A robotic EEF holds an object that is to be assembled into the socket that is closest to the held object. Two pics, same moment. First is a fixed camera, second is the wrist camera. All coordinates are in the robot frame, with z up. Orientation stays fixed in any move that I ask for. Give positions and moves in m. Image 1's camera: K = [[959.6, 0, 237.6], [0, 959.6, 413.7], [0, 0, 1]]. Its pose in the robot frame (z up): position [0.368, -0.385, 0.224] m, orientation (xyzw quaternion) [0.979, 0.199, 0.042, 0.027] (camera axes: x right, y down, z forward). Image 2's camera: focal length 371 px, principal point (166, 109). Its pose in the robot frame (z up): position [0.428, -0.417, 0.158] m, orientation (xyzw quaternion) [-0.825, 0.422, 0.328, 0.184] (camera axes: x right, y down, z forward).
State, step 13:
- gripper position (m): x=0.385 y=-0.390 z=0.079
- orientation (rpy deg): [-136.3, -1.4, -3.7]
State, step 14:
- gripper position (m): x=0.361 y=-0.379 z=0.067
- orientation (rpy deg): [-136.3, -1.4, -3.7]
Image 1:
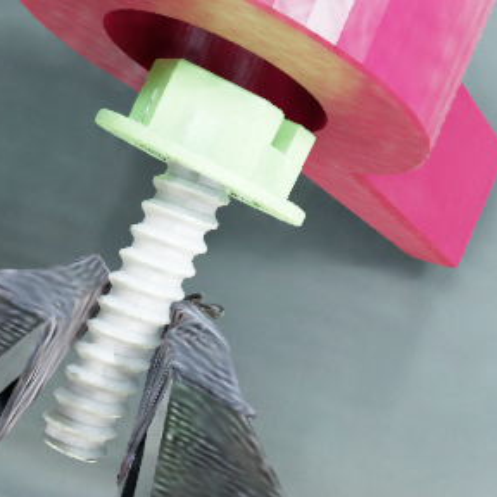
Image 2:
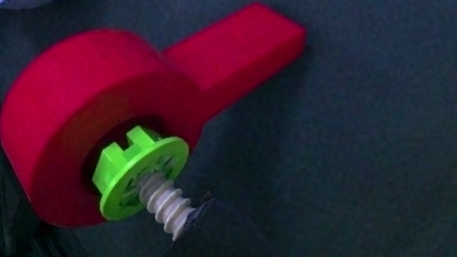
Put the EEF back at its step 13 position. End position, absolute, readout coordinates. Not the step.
x=0.385 y=-0.390 z=0.079
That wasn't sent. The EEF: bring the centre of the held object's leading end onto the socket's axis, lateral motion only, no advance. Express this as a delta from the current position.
x=-0.004 y=0.000 z=-0.006
